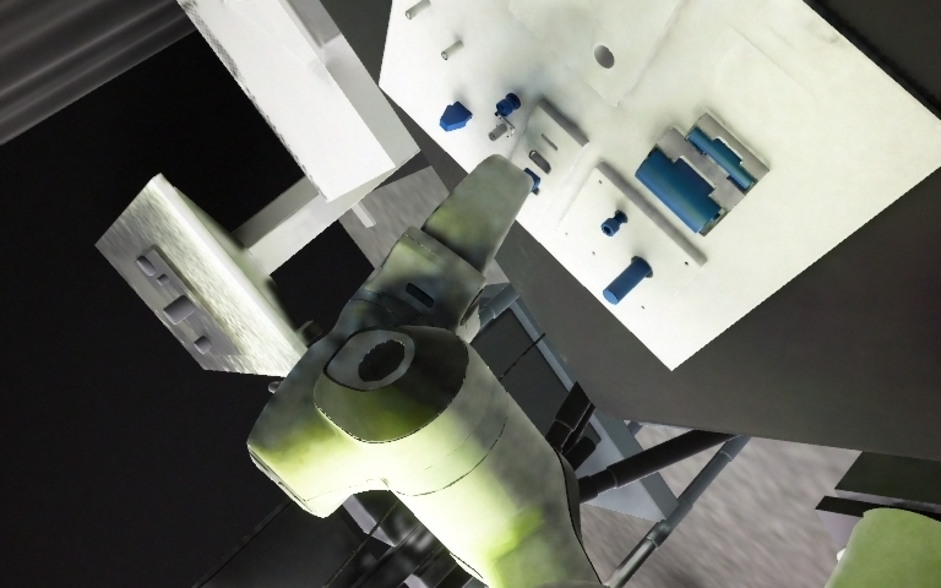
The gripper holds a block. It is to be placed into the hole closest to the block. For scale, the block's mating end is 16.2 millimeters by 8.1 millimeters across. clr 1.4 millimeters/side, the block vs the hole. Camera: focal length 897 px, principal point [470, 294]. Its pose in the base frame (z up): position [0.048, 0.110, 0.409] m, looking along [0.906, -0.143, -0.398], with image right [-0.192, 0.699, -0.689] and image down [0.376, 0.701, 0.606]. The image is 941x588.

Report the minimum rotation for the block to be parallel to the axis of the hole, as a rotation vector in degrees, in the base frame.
[1, 0, 0]
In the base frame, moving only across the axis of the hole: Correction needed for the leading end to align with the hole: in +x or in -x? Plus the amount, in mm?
-x, 1 mm
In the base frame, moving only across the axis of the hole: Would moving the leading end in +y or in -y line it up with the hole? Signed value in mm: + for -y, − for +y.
5
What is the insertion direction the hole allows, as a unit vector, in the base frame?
[0.00, 0.00, -1.00]
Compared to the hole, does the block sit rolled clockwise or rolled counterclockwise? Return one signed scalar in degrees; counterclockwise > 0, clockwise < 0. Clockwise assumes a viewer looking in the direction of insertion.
6
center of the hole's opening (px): [540, 161]
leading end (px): [533, 175]
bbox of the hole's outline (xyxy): [530, 151, 549, 172]
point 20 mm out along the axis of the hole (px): [523, 175]
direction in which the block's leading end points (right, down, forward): [0.68, -0.61, 0.41]
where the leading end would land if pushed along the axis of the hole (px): [544, 166]
